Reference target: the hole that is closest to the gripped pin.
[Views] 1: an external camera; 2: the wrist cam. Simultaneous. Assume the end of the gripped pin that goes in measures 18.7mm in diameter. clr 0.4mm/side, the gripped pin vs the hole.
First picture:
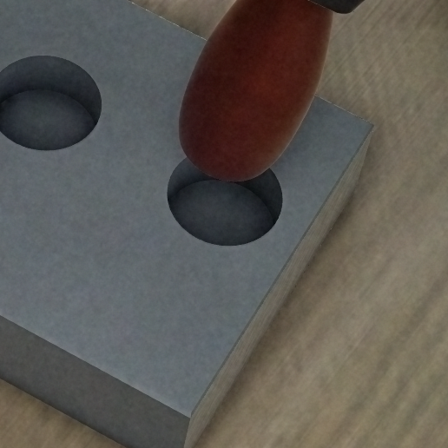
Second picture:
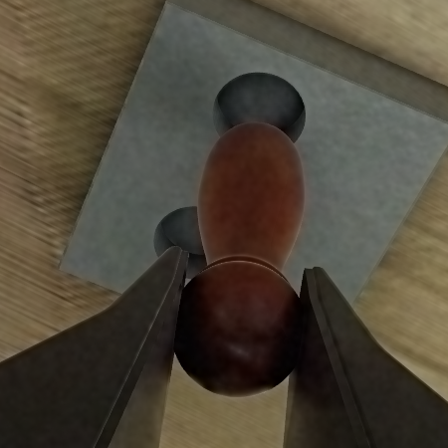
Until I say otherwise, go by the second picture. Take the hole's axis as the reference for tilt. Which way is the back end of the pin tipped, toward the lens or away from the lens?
Toward the lens
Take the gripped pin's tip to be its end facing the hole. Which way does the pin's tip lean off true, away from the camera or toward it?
Away
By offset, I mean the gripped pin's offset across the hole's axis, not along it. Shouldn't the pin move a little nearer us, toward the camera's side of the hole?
Yes
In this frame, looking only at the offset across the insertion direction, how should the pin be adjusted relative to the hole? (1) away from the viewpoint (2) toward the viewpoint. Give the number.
2
